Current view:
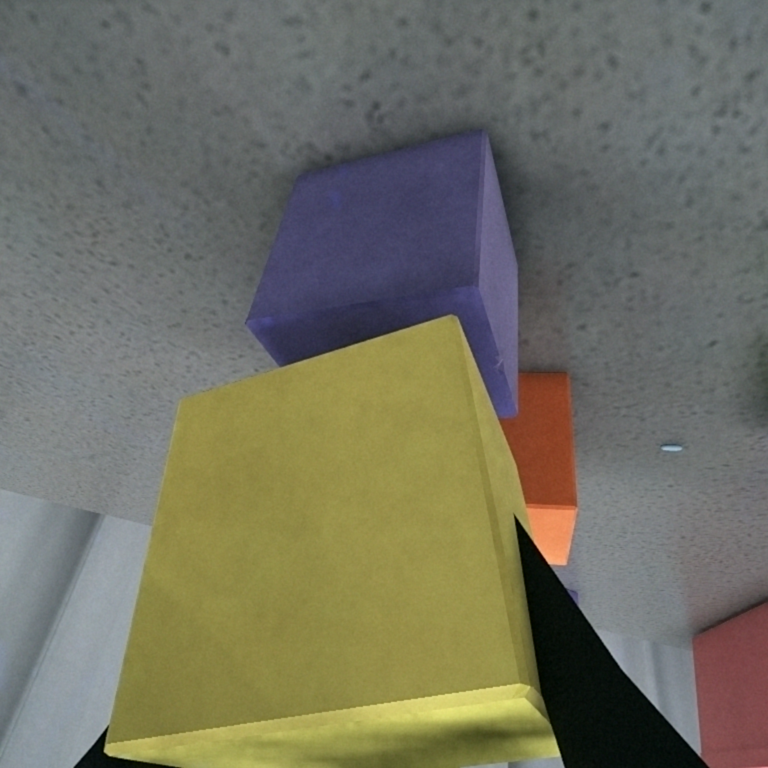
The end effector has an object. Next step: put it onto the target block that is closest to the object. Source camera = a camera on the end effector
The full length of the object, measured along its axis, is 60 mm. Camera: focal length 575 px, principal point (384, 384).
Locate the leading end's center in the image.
(364, 433)
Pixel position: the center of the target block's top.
(388, 374)
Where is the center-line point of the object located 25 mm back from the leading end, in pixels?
(368, 540)
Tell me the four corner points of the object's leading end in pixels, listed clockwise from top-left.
(177, 396), (455, 308), (515, 462), (305, 513)
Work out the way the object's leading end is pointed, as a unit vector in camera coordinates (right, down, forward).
[-0.06, -0.77, 0.64]
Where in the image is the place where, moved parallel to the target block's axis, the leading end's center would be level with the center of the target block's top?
(377, 359)
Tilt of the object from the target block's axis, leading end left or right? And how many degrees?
10° left
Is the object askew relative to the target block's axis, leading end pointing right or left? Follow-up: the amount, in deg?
10° left
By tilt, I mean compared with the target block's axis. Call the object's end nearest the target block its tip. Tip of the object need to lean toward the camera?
Yes
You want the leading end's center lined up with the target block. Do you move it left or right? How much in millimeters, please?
3.3 mm right
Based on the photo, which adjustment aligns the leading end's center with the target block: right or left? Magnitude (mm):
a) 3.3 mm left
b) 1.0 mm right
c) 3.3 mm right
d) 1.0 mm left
c
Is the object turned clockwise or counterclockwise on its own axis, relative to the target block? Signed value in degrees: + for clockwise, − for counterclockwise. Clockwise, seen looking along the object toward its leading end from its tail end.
-1
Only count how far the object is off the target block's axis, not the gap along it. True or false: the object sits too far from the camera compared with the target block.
False
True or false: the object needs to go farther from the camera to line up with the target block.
True
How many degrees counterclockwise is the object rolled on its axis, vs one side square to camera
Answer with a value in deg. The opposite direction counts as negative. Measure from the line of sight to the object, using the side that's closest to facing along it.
21
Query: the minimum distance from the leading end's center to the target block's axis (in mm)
6.2
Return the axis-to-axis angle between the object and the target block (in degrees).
12
